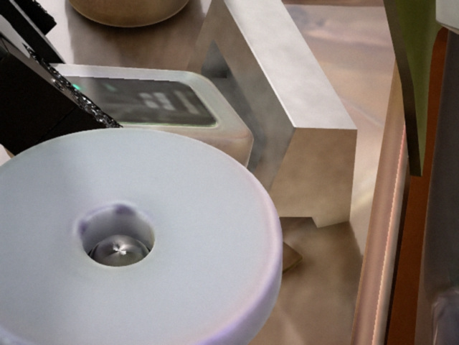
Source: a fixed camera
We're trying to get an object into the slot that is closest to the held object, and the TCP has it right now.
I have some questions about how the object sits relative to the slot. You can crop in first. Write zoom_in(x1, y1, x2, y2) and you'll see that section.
zoom_in(80, 0, 350, 270)
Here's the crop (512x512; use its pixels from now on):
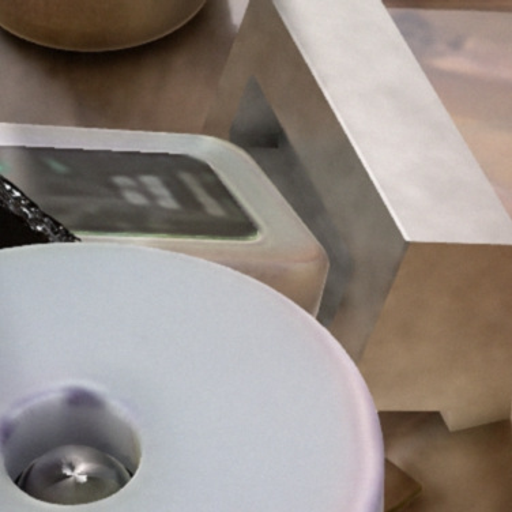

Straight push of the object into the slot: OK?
Not yet. Turn the object 11 degrees clockwise, as seen from its rear end. Shift the object 6.3 mm toward the top of the picture. Then guide it straight in.

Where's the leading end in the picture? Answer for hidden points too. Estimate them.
(283, 229)

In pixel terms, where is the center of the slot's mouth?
(288, 199)

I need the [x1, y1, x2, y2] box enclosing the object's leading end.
[230, 144, 338, 319]

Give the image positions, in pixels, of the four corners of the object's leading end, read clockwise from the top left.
(246, 144), (338, 258), (321, 319), (230, 203)

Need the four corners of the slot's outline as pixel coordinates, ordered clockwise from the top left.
(251, 70), (356, 264), (327, 335), (225, 139)

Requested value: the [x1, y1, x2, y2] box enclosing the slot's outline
[225, 70, 356, 335]

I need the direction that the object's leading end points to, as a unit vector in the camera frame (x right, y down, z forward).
[0.90, 0.02, 0.44]

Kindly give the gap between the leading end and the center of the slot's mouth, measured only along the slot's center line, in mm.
0.5 mm

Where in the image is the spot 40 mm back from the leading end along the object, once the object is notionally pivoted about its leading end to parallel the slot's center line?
(106, 223)

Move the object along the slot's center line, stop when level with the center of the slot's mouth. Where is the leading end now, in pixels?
(285, 229)
